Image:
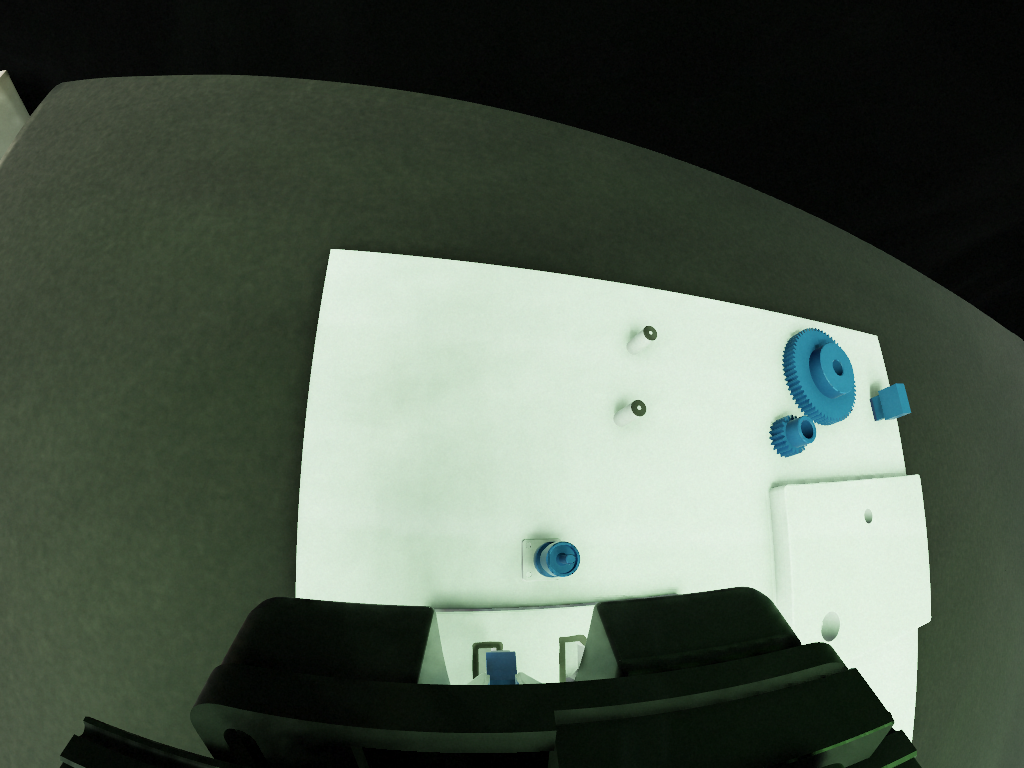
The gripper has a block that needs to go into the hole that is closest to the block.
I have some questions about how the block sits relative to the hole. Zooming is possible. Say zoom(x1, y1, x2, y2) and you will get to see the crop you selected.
zoom(430, 580, 570, 720)
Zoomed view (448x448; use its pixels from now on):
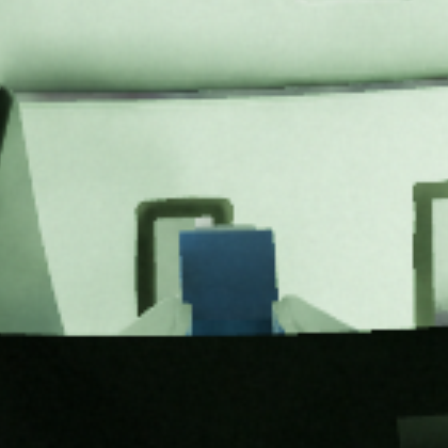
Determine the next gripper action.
Swing the block's rear end 12° right, pivoting on its leading end. Shift the block 0.6 mm right and 3.8 mm toward the bottom of the picture. Then slide it straight in.
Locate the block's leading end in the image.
(227, 305)
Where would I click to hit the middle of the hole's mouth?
(185, 291)
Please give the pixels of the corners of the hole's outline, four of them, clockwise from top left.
(154, 218), (214, 216), (216, 362), (156, 366)
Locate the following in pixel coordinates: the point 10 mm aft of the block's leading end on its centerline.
(229, 327)
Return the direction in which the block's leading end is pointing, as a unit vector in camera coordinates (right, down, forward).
[-0.04, 0.33, 0.94]
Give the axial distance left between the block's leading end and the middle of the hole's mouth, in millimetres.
24.1
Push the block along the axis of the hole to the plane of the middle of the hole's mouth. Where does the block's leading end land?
(180, 262)
